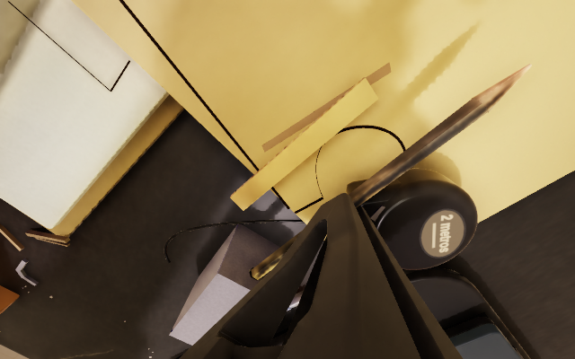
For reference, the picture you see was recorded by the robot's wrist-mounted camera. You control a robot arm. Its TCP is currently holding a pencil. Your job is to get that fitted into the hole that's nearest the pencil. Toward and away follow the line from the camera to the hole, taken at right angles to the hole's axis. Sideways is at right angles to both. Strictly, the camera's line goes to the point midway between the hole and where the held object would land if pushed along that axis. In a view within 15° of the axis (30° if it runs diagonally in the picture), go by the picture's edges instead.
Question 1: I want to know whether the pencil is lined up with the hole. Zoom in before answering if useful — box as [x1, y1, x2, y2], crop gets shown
[210, 200, 310, 300]
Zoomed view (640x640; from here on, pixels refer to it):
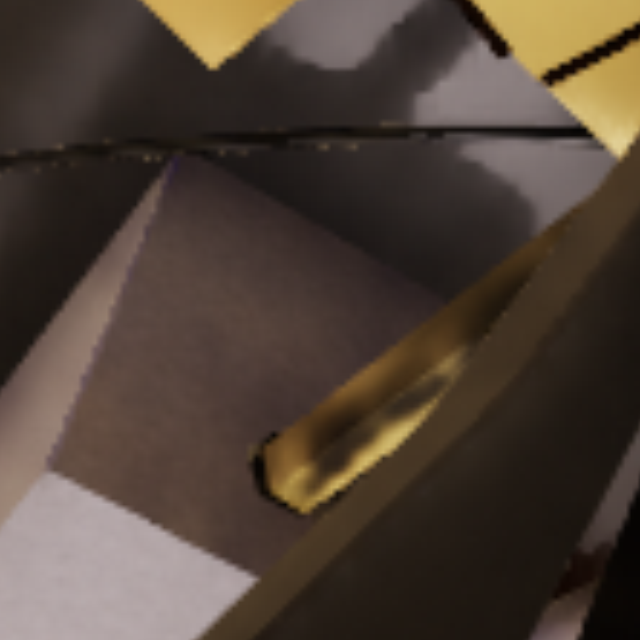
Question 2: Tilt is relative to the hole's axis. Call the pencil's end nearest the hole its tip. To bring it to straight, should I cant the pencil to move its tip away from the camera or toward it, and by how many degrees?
Tip toward the camera, 3°
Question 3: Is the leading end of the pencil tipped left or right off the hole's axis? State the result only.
Left
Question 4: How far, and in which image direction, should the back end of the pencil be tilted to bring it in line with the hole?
8° to the left
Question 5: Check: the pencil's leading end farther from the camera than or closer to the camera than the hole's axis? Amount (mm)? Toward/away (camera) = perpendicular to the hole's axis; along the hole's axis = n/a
1.0 mm closer
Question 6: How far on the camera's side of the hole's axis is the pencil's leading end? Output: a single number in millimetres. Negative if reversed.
1.0
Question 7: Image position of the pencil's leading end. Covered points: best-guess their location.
x=295, y=471
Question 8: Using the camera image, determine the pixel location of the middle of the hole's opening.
x=287, y=473
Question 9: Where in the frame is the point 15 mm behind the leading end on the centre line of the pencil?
x=406, y=387
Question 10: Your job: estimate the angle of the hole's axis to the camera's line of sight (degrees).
47
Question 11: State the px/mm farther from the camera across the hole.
8.5
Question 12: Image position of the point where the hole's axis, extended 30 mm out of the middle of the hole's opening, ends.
x=486, y=246
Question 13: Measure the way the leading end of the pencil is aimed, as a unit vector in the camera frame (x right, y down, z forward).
[-0.65, 0.62, 0.44]
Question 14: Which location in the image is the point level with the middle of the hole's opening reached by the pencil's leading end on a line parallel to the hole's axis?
x=285, y=482
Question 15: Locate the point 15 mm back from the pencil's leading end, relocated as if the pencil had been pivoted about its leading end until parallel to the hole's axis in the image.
x=392, y=361
